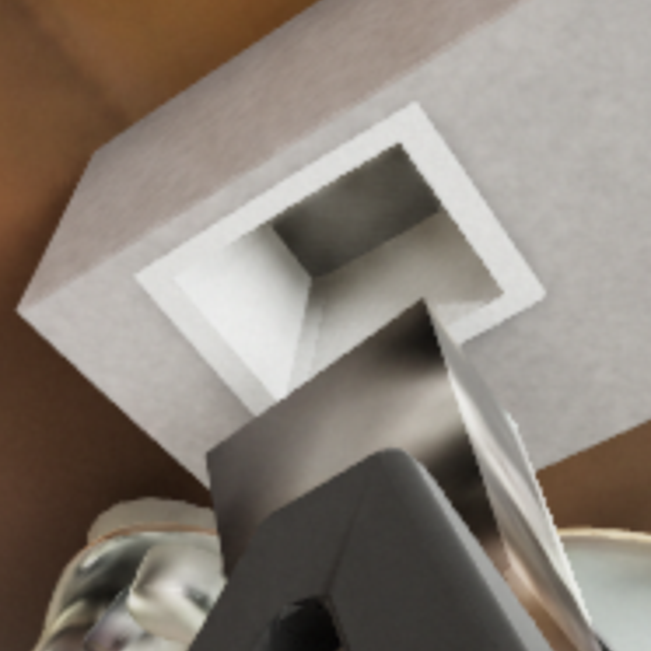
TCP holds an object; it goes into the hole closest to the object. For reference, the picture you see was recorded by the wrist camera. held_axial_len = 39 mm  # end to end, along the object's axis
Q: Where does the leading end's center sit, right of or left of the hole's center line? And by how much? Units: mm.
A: 4.9 mm right
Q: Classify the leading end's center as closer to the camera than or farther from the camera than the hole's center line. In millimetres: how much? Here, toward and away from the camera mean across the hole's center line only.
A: 4.7 mm farther
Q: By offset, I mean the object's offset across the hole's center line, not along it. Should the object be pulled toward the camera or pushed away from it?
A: pulled
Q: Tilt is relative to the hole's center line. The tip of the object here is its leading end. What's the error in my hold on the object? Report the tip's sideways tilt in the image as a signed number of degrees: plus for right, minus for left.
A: -10°
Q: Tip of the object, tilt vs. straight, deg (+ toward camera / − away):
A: -12°
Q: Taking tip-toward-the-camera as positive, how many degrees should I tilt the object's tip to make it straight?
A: 12 degrees
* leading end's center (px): (361, 439)
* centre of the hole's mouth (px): (337, 287)
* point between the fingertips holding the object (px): (417, 552)
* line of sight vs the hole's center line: 40°
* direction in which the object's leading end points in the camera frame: [-0.11, -0.39, 0.91]
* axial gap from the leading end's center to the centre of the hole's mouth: 16.6 mm
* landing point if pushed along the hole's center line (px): (378, 329)
